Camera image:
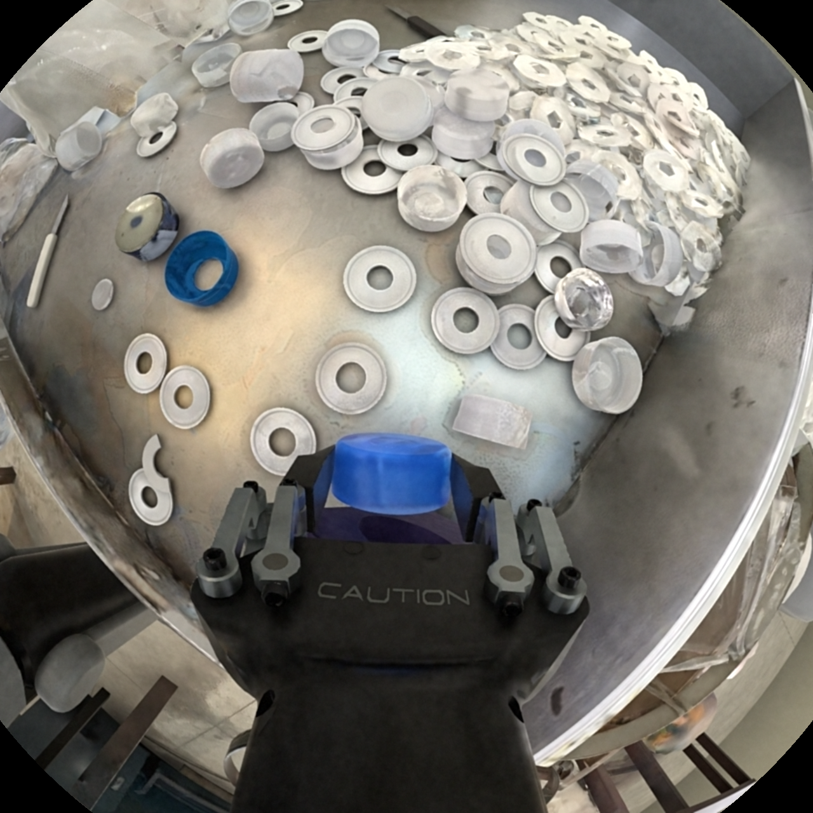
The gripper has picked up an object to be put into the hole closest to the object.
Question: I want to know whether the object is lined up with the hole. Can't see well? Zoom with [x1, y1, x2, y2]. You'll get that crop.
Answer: [170, 400, 500, 730]
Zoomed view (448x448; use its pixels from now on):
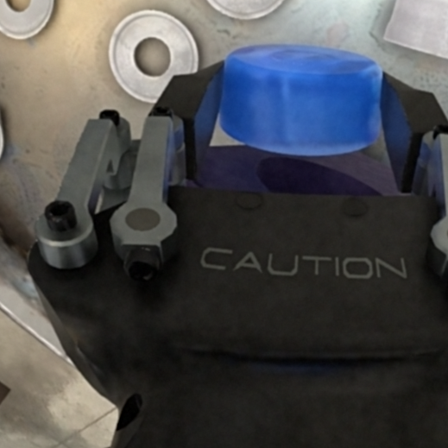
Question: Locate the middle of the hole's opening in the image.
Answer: (328, 190)
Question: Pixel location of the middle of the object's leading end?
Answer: (299, 124)
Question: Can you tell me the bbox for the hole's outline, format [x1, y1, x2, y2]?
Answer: [256, 157, 399, 230]
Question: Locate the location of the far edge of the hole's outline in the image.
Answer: (333, 169)
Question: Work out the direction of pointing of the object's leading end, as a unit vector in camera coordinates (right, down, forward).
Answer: [-0.08, 0.99, 0.09]
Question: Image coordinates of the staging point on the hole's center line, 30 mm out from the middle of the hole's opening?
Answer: (356, 122)
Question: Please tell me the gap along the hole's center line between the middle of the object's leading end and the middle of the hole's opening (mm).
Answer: 24 mm
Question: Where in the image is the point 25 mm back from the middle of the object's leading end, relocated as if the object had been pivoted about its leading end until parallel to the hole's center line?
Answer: (323, 60)
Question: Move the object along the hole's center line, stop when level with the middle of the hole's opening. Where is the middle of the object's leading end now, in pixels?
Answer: (277, 181)
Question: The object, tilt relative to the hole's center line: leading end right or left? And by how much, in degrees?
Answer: right, 15 deg
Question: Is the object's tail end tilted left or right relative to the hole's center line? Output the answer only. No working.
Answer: left
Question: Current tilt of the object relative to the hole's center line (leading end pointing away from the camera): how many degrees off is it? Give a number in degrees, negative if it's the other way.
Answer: 7
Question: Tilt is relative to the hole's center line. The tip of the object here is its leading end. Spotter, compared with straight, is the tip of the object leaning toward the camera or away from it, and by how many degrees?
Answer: Away from the camera, 7°
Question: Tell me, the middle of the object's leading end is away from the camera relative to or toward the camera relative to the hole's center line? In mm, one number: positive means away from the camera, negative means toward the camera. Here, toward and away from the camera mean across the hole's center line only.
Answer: -11
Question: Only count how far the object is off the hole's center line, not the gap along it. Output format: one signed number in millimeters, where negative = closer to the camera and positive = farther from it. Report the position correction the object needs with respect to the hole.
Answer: 11
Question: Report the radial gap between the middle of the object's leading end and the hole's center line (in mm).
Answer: 22 mm
